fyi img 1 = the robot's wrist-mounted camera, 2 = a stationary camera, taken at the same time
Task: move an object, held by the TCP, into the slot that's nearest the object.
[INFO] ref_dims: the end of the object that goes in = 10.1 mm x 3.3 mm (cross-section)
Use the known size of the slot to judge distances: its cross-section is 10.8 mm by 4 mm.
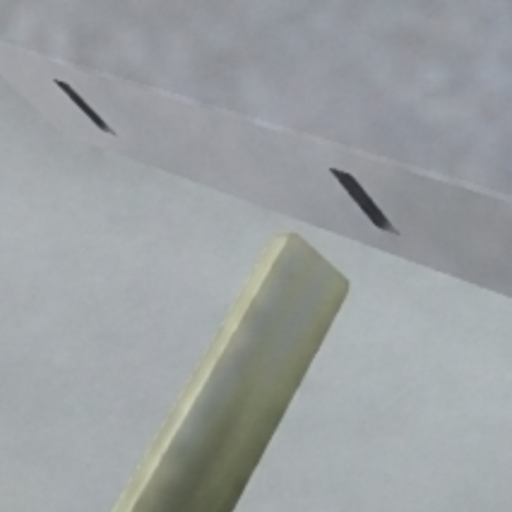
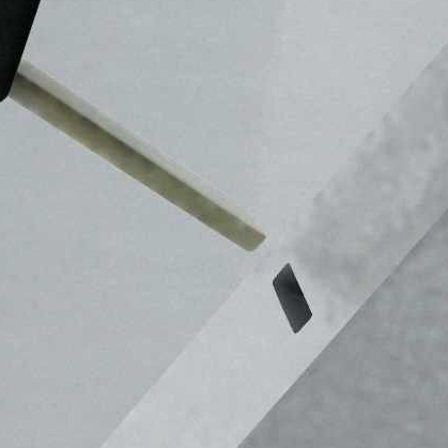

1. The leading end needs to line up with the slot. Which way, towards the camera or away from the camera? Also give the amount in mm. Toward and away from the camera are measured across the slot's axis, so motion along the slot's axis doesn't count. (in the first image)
away, 6.6 mm

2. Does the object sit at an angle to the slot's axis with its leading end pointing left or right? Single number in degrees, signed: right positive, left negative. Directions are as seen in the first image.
-6.7

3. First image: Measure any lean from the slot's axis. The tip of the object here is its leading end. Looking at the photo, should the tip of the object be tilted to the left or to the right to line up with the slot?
To the right.

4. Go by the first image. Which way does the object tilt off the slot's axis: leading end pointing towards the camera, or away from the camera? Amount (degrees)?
away, 7.9 degrees

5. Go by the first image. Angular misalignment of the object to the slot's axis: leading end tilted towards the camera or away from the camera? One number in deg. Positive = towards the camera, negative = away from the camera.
-7.9

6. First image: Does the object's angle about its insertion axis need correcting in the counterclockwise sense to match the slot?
No.

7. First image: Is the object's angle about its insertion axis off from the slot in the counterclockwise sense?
Yes.

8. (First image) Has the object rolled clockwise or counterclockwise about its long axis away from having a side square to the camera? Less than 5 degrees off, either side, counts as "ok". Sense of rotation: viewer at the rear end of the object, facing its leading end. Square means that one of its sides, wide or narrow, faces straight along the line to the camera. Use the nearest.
clockwise
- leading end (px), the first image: [314, 257]
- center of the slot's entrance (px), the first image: [364, 201]
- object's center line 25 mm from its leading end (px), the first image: [193, 474]
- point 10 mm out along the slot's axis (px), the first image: [309, 275]
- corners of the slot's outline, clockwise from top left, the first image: [326, 166], [351, 174], [401, 235], [376, 227]
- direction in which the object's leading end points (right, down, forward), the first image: [0.43, -0.83, 0.36]
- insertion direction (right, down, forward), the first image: [0.56, -0.79, 0.24]
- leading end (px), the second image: [245, 228]
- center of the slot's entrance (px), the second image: [291, 298]
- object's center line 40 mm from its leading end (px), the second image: [39, 93]
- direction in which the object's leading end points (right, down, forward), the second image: [0.64, 0.42, 0.64]
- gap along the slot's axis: 9.8 mm
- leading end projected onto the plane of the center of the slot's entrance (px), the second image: [300, 250]
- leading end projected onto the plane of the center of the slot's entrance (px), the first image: [370, 182]

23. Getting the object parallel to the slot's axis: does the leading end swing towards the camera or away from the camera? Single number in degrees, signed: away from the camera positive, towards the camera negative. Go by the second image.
-5.2

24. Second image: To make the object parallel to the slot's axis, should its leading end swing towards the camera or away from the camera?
towards
